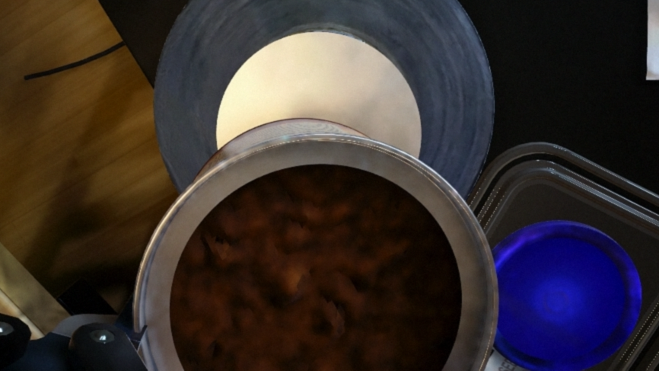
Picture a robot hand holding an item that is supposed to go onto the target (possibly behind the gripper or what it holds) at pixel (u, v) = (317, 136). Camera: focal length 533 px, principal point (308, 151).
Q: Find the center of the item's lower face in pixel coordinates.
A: (301, 239)
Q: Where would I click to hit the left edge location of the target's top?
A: (215, 135)
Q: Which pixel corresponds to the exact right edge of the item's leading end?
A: (421, 237)
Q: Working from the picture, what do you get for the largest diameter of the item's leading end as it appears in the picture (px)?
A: 244 px
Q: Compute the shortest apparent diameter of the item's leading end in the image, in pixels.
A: 235 px
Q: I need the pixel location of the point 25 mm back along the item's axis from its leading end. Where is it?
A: (308, 264)
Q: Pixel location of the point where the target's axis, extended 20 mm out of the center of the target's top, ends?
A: (314, 146)
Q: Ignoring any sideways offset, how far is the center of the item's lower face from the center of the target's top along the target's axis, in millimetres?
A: Can't tell exactly from nearly end-on: probably 2 to 22 mm. A side view would settle it.
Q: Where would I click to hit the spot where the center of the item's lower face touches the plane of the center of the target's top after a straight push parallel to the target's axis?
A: (303, 232)
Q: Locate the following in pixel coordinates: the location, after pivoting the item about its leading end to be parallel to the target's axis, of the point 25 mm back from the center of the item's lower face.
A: (295, 267)
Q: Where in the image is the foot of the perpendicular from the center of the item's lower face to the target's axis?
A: (316, 140)
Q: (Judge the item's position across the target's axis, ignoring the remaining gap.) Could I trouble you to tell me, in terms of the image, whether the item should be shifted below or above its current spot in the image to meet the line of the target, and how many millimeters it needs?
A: Above, 35.0 mm
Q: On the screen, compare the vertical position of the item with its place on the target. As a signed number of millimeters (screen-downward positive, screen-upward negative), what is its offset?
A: +35.0 mm
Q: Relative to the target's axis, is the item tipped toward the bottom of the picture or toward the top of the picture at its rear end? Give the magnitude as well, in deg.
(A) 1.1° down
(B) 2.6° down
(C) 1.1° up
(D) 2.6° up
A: D
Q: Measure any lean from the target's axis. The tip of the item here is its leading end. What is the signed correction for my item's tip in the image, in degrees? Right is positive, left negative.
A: 8.4°
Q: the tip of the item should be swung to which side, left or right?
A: right
